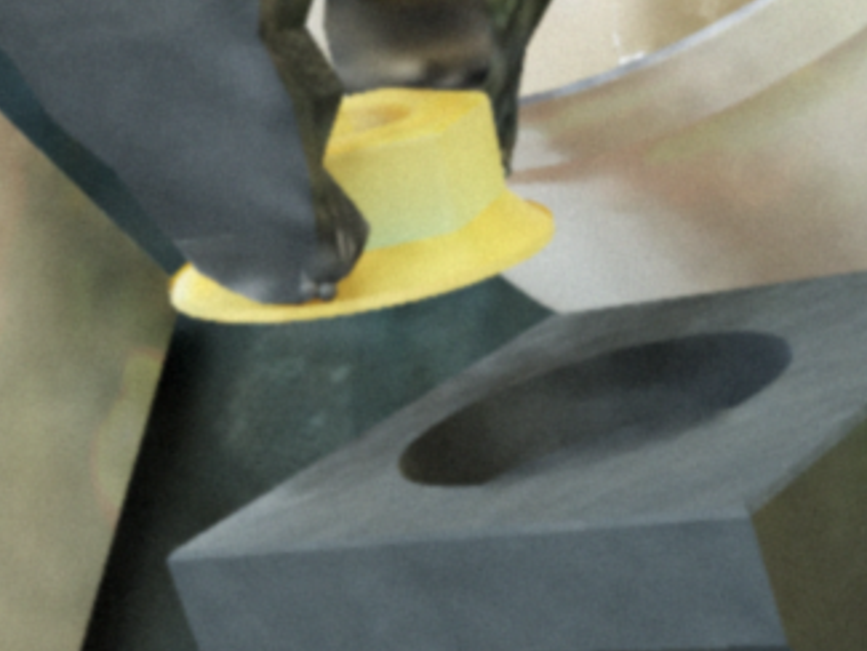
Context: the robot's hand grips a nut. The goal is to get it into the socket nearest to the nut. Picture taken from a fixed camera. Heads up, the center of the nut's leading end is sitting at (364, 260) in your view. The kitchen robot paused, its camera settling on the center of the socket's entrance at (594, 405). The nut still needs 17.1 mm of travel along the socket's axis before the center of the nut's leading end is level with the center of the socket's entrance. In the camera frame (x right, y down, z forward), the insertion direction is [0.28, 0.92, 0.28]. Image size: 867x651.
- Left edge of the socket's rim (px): (397, 467)
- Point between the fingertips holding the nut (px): (394, 243)
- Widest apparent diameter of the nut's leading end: 388 px
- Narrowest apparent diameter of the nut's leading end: 92 px
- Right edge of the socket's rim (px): (790, 343)
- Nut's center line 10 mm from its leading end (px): (342, 151)
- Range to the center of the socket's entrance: 21.1 cm
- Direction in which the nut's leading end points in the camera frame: [0.15, 0.93, 0.34]
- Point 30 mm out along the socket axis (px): (494, 76)
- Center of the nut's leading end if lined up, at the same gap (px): (538, 221)
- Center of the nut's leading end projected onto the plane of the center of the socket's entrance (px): (422, 438)
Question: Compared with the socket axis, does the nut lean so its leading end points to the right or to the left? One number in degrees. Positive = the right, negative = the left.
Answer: -7
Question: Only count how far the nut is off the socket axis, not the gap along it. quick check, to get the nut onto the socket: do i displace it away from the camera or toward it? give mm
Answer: toward the camera, 7.6 mm
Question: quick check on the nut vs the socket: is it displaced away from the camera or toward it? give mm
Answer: away from the camera, 7.6 mm
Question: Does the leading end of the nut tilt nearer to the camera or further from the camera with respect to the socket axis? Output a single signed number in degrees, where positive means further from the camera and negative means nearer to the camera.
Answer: 4
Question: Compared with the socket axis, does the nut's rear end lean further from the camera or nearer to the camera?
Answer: Nearer
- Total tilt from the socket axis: 8°
